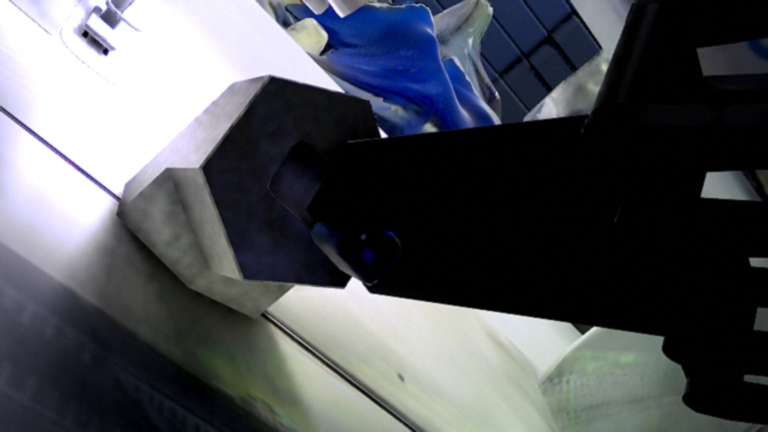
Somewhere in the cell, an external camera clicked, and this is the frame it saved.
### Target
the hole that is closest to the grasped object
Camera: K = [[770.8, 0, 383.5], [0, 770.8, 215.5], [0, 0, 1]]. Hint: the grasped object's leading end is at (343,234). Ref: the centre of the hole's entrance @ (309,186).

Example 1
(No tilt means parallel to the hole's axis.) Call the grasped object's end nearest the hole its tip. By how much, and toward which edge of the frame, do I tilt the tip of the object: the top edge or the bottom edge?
9° toward the bottom edge
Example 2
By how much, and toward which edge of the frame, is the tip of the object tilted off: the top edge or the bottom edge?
9° toward the top edge
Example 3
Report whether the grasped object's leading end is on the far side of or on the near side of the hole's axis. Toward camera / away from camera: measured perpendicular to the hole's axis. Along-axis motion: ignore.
far side
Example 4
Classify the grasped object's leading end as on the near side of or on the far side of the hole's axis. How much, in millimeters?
far side, 3.4 mm
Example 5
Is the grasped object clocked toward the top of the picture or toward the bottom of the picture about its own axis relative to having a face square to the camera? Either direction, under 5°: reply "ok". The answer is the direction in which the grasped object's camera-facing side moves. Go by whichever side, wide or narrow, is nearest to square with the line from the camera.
up
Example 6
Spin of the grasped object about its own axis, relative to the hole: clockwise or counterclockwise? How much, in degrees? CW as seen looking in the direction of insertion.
clockwise, 5°
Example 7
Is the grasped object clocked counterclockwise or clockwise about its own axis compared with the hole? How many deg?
clockwise, 5°
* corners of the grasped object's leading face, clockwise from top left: (341,192), (379,236), (344,275), (304,232)
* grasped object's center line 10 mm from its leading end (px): (362,244)
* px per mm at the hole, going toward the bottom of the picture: 3.8
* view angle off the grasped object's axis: 32°
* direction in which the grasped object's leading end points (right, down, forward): [-0.52, -0.21, 0.83]
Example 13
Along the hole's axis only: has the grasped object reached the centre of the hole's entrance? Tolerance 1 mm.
no
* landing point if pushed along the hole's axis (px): (316,230)
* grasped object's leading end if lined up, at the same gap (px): (336,187)
